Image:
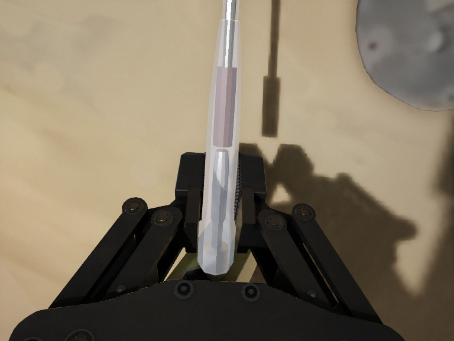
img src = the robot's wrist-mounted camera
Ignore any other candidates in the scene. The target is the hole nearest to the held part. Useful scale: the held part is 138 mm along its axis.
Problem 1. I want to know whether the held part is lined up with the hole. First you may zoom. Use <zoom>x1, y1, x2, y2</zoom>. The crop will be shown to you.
<zoom>150, 160, 300, 310</zoom>
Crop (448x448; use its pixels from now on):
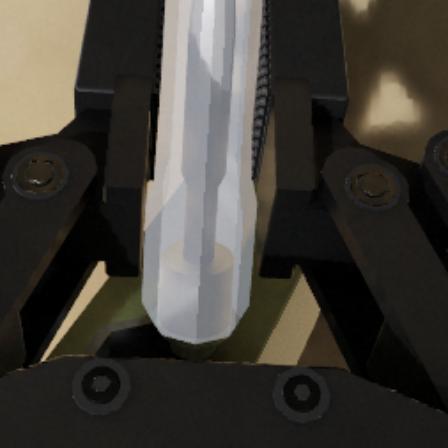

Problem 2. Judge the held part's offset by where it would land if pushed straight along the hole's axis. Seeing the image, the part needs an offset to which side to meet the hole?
The left

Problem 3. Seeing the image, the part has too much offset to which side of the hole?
The right

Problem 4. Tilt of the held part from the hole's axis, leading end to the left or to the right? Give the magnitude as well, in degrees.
right, 3°

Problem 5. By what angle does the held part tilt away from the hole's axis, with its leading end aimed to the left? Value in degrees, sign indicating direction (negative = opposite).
-3

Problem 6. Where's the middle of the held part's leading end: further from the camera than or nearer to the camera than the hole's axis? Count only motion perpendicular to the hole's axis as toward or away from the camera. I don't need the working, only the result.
further

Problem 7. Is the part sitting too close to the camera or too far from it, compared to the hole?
Too far

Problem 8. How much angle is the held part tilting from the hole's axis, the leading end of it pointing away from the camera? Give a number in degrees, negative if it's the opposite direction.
-8

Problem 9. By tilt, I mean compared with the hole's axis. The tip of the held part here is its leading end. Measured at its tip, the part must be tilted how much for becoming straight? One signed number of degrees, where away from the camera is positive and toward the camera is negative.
+8°

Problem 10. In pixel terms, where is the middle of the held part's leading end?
[192, 349]

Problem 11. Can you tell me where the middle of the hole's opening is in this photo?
[148, 363]

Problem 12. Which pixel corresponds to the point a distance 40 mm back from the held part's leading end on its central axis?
[209, 67]

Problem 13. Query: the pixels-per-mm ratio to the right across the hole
7.7

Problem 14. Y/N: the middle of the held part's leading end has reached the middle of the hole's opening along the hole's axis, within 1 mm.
yes

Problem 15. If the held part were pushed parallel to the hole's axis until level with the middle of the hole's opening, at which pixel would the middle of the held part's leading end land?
[192, 354]

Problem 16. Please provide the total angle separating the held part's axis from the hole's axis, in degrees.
8°
